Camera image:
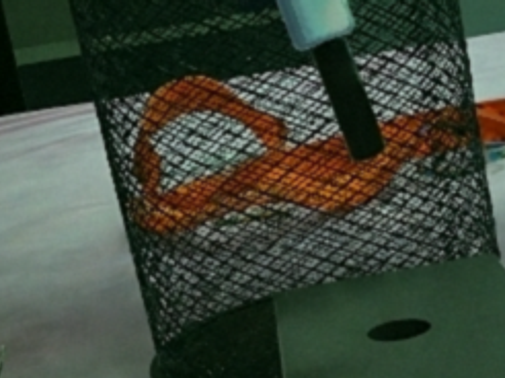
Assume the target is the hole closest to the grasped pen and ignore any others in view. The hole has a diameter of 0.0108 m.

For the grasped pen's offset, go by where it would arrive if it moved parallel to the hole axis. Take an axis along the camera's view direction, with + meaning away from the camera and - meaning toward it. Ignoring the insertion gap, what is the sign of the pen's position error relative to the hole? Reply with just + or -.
-

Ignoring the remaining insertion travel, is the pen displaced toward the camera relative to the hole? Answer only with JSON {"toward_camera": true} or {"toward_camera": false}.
{"toward_camera": true}

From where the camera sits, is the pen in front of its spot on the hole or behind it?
in front

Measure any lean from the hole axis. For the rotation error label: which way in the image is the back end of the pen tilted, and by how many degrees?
Left, 12.0°

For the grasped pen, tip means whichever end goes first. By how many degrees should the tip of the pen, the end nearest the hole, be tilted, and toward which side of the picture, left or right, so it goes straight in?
12.0° to the left

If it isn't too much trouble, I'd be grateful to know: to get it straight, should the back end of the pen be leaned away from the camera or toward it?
Toward

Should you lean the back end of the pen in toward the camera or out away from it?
toward
